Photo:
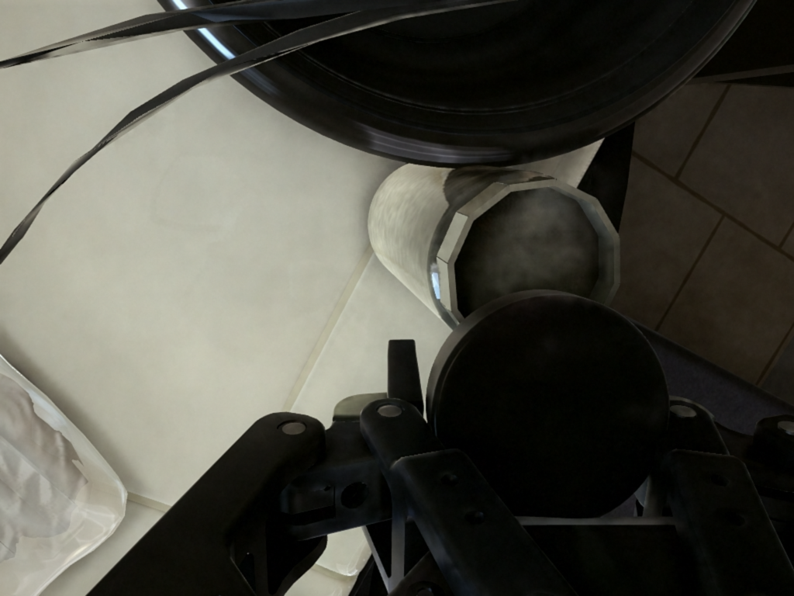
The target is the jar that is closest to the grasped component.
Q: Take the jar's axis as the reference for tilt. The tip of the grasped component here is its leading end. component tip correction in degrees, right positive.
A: -9
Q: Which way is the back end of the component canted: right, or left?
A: It's canted left.
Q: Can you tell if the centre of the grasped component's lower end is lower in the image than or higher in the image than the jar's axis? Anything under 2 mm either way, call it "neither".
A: lower
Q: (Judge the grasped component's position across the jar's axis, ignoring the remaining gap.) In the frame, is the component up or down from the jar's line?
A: It's down from the line in the frame.
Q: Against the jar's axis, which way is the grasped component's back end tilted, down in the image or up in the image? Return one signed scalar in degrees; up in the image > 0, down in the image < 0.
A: 7
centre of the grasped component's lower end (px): (536, 400)
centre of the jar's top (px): (536, 273)
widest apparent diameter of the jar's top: 188 px
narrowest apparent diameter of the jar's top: 166 px
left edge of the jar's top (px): (446, 278)
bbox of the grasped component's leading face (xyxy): [425, 289, 645, 507]
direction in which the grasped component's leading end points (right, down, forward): [-0.06, -0.12, 0.99]
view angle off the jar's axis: 28°
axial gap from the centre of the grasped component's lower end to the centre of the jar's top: 9.6 mm
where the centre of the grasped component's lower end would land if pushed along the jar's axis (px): (517, 382)
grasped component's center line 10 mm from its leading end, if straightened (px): (559, 421)
